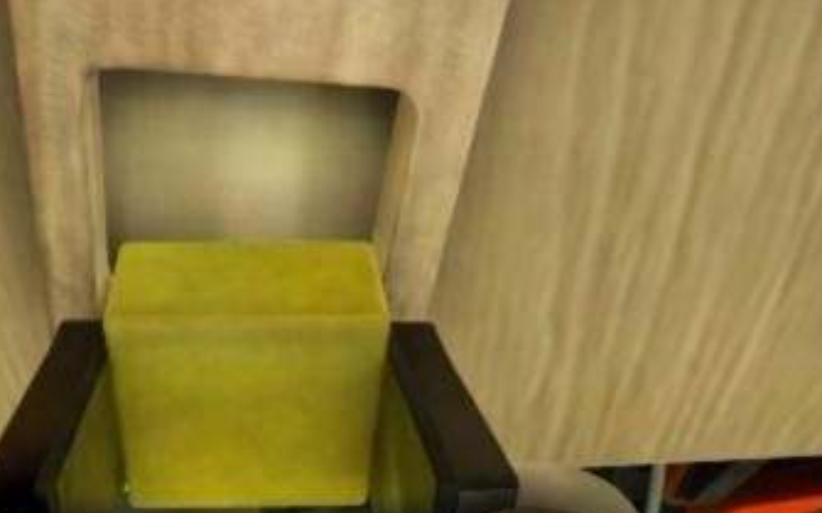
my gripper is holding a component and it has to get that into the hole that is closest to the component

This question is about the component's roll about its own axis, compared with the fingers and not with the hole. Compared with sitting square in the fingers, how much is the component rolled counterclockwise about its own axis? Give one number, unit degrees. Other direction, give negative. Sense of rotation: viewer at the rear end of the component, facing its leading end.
1

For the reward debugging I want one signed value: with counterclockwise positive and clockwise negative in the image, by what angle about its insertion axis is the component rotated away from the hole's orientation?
4°

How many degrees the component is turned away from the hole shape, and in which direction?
4° counterclockwise

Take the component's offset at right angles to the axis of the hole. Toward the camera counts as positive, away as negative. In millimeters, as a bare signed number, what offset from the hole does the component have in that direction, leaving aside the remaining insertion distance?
-14

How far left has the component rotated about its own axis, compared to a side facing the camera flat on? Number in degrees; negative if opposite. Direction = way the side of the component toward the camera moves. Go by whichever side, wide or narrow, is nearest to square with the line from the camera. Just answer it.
0

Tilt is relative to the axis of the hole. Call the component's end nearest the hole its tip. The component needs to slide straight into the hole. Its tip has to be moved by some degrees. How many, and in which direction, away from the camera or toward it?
3 degrees, toward the camera.

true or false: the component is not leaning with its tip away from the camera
false
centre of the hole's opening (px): (245, 224)
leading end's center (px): (246, 337)
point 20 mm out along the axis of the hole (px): (245, 319)
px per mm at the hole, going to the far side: 6.7
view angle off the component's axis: 37 degrees
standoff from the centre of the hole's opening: 6 mm
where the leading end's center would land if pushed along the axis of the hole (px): (246, 310)
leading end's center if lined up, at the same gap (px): (245, 251)
